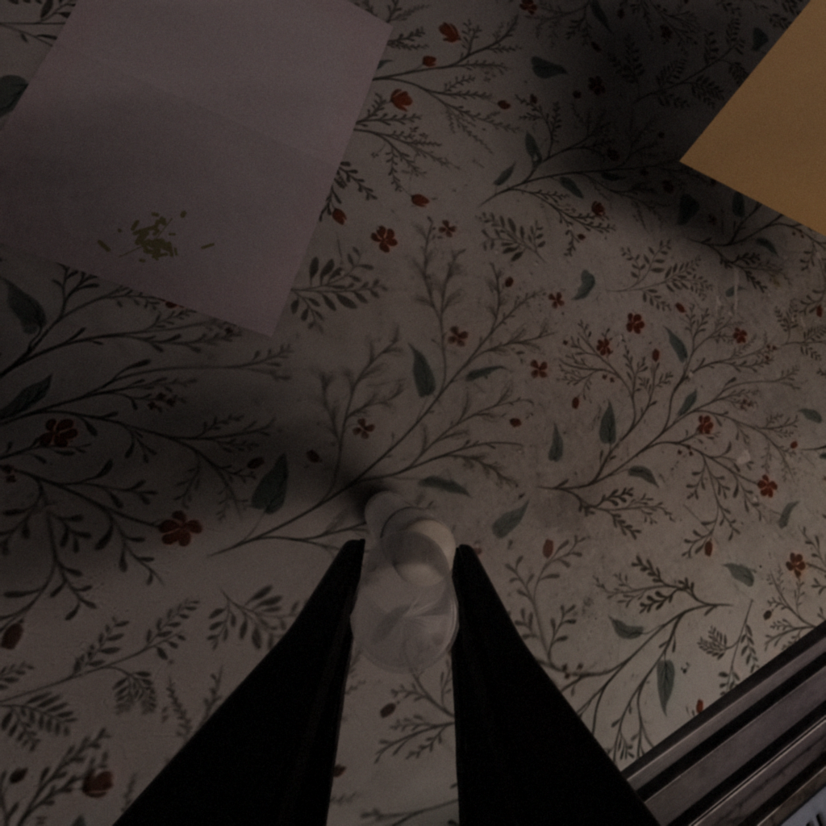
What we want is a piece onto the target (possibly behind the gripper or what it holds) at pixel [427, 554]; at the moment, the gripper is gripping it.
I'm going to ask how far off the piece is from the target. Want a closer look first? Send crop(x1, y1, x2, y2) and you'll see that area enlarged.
crop(320, 480, 510, 670)
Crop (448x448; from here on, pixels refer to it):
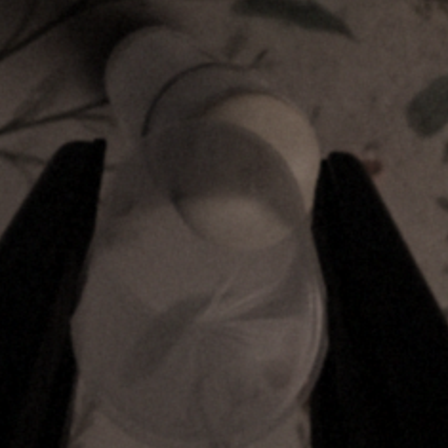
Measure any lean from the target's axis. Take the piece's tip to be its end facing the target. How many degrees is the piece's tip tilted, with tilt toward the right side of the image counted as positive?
13°
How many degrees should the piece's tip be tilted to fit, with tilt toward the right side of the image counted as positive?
-13°
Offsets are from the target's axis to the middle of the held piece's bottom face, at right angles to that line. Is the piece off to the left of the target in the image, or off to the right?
It's off to the left.
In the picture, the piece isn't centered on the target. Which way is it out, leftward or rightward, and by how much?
Leftward, 10.1 mm
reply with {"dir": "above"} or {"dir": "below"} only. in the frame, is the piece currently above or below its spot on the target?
{"dir": "below"}
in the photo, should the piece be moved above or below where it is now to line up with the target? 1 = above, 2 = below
1
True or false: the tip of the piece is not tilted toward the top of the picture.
False
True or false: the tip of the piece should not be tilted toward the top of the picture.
True
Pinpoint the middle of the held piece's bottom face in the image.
(202, 222)
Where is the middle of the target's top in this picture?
(252, 174)
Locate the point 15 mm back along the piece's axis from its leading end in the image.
(201, 278)
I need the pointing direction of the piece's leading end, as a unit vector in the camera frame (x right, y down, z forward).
[-0.01, 0.05, 1.00]
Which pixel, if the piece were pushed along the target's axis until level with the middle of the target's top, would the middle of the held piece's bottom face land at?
(183, 194)
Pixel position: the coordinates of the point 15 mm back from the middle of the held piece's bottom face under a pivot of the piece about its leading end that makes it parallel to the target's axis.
(231, 267)
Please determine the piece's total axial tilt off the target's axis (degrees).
13°
